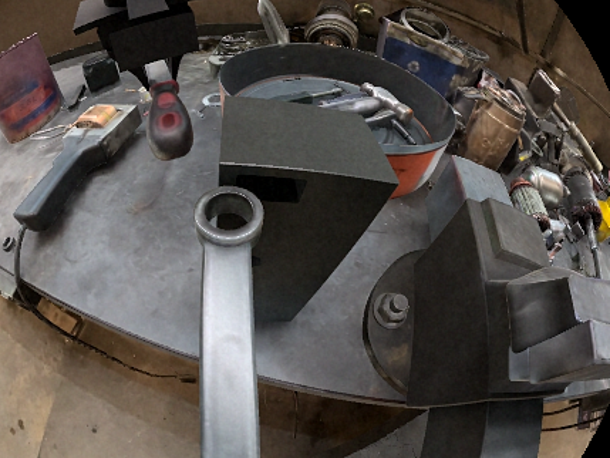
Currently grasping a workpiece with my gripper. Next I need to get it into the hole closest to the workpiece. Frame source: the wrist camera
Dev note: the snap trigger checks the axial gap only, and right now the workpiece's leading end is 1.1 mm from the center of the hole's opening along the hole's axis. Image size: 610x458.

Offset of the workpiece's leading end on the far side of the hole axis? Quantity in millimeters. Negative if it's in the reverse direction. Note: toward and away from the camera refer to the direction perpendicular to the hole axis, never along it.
0.6
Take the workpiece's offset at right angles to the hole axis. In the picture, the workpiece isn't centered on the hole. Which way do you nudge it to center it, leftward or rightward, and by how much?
Rightward, 12.5 mm
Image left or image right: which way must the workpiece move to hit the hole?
Image right
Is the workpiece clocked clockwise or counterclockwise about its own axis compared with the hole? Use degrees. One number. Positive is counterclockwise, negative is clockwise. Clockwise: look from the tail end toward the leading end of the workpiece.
3
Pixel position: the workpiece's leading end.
(229, 195)
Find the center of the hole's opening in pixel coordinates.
(270, 189)
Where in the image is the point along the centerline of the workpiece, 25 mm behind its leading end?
(227, 268)
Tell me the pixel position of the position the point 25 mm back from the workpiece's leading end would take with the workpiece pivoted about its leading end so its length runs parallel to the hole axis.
(228, 268)
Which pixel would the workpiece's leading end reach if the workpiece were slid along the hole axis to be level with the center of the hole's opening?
(229, 192)
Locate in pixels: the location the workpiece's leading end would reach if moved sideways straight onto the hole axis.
(270, 192)
